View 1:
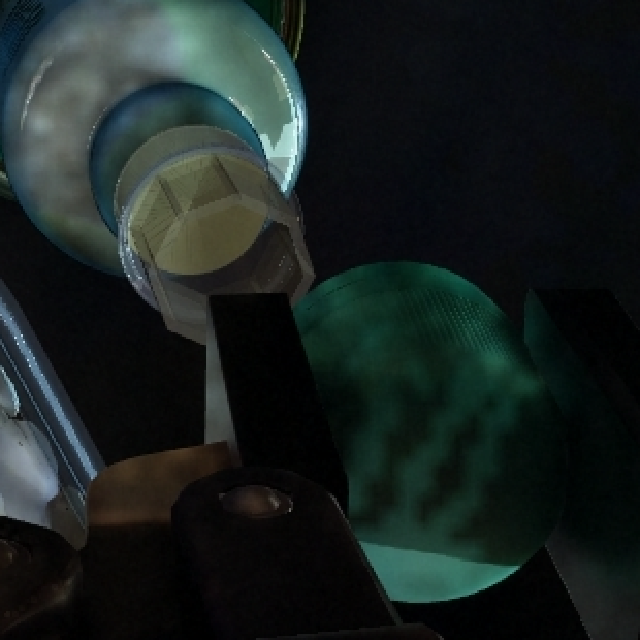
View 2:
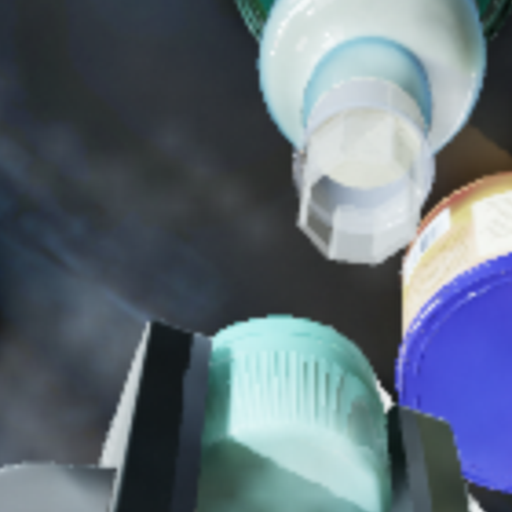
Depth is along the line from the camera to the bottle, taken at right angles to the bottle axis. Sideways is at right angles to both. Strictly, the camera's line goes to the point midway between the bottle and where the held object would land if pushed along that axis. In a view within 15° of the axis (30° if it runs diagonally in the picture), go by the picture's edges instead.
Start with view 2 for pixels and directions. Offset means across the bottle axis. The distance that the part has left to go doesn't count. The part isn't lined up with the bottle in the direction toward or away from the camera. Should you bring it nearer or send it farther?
Nearer
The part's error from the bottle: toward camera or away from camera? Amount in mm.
Away from camera, 3 mm.
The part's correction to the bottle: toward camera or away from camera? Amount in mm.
Toward camera, 3 mm.
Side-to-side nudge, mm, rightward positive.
8 mm
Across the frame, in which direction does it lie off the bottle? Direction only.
left
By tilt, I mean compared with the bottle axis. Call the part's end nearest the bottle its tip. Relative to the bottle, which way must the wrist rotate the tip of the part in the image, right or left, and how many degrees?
Right, 5 degrees
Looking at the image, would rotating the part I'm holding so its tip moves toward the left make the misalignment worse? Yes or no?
Yes
